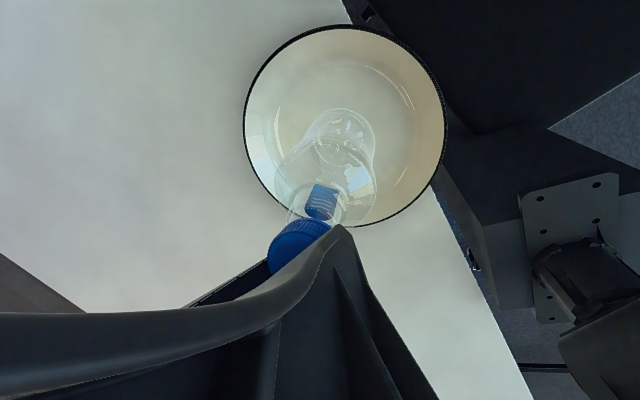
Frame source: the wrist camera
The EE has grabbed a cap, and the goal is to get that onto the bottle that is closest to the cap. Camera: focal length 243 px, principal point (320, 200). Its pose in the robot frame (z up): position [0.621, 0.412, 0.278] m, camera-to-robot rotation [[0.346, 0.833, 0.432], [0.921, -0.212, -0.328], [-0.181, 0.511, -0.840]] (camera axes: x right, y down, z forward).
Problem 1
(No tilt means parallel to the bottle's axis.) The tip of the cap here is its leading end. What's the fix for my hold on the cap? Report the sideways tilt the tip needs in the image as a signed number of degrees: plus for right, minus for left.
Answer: -10°

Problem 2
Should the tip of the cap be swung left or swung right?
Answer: It should be swung left.

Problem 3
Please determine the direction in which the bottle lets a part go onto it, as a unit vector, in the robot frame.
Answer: [0.00, 0.00, -1.00]

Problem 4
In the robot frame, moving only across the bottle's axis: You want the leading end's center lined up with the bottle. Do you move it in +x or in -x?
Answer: -x

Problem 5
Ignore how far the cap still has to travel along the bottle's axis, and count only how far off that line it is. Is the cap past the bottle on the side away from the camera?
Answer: Yes

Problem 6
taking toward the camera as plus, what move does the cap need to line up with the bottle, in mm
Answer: +6 mm

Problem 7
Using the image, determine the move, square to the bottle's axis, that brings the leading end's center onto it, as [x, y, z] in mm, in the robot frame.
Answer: [-7.0, 0.7, 0.0]

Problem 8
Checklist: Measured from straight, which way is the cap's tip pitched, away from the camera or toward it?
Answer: The tip is pitched 10° away from the camera.

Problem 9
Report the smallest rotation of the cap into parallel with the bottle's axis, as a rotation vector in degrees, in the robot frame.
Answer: [-2, 14, 0]

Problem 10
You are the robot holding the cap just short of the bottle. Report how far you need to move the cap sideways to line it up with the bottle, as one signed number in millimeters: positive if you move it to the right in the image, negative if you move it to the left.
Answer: -4 mm
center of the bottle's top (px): (310, 227)
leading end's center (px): (311, 248)
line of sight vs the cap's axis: 35°
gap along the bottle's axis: 7 mm
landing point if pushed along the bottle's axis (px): (314, 238)
